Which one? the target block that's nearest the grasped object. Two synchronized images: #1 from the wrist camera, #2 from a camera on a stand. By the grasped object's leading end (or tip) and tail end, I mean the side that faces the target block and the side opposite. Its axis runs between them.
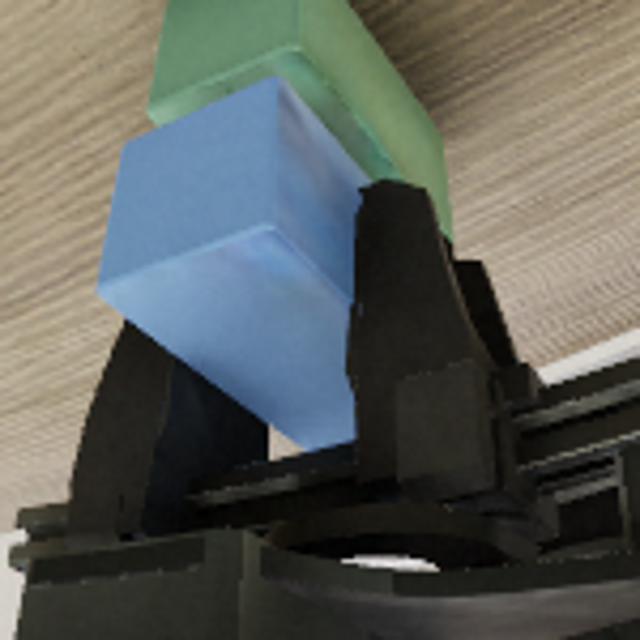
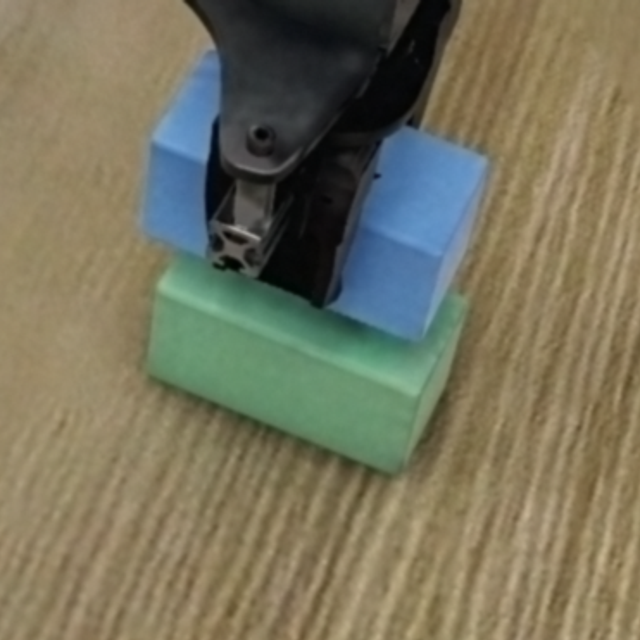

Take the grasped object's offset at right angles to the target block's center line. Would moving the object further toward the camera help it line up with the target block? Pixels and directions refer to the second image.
Yes
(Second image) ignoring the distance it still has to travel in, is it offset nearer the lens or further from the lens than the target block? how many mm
further from the lens, 2 mm
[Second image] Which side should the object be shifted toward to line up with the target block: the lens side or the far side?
the lens side
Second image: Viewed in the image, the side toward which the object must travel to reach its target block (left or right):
Right
